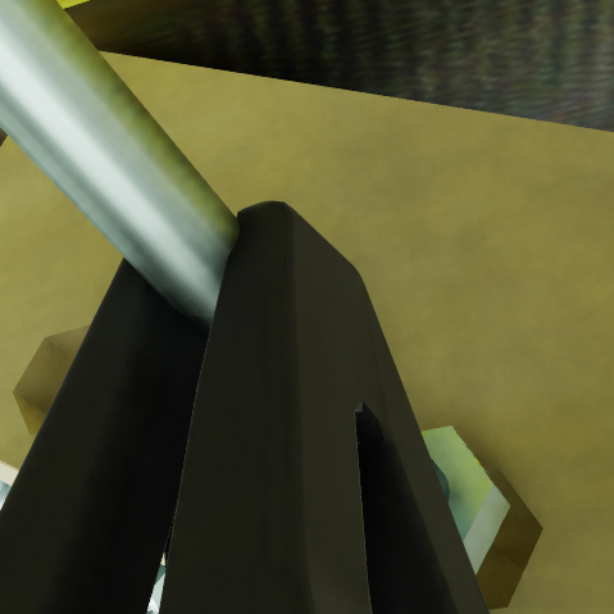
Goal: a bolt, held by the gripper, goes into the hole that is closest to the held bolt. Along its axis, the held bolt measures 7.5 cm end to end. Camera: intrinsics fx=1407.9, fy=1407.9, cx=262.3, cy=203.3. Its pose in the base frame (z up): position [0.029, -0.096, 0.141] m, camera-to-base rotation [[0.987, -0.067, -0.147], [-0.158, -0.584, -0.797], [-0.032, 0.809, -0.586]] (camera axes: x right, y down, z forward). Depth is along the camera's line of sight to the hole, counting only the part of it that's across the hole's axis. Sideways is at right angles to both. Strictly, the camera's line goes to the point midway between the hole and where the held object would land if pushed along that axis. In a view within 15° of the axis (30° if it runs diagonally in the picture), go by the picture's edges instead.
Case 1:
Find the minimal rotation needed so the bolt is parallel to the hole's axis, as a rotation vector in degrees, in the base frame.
[3, 1, 3]

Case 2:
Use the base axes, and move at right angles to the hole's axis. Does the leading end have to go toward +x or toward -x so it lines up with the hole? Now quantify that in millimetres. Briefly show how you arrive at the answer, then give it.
Move toward the bottom of the picture ≈ -0.4 mm, along [-0.68, -0.27, 0.69]
Move further from the camera ≈ -0.2 mm, along [-0.64, -0.25, -0.73]
x: -0.4 × -0.68 + -0.2 × -0.64 = 0.4 mm
=> +x, 0.4 mm

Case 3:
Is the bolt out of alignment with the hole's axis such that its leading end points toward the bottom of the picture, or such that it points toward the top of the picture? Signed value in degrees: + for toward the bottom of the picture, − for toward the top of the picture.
+4

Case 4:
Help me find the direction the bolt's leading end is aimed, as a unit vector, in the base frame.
[0.32, -0.95, 0.06]

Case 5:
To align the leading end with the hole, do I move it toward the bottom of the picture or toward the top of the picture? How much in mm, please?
Up, 0.4 mm

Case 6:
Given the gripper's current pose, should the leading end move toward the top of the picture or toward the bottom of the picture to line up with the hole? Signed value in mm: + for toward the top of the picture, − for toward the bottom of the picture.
+0.4
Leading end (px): (435, 523)
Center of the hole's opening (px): (463, 542)
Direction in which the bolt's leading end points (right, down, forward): [0.46, 0.58, 0.67]
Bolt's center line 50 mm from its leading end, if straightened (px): (117, 250)
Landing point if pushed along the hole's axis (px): (460, 544)
